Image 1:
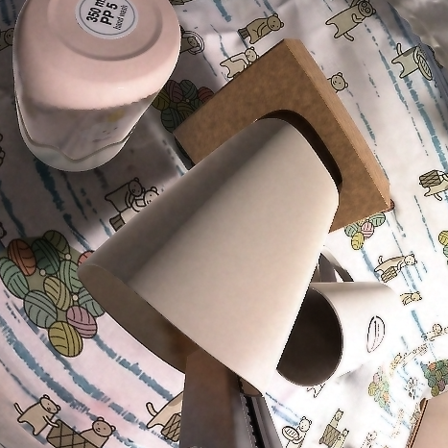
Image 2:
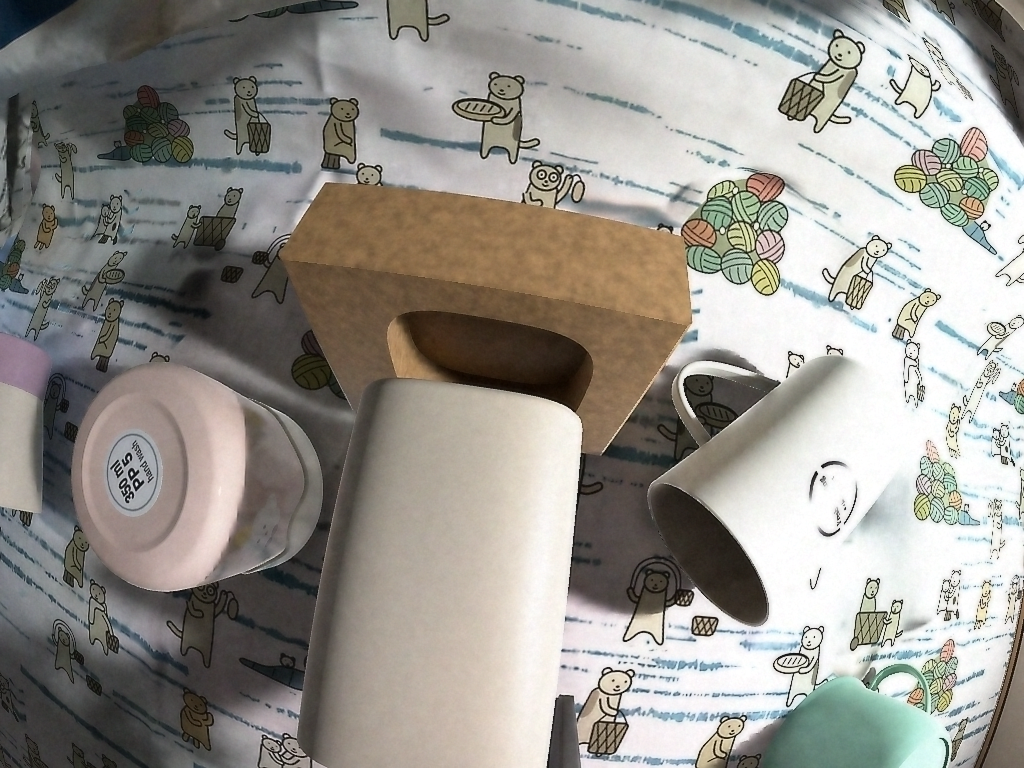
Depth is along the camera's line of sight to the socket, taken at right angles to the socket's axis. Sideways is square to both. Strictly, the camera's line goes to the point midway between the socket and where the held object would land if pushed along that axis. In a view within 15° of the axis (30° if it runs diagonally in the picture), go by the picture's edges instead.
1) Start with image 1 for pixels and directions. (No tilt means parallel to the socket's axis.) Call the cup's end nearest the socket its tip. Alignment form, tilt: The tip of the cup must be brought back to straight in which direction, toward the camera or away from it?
The tip must be brought back 8° away from the camera.
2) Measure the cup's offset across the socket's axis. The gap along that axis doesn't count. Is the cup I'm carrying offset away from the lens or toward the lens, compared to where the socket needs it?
It's offset toward the lens.
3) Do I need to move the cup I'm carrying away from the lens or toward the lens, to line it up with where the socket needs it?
I need to move it away from the lens.
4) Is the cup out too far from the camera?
No
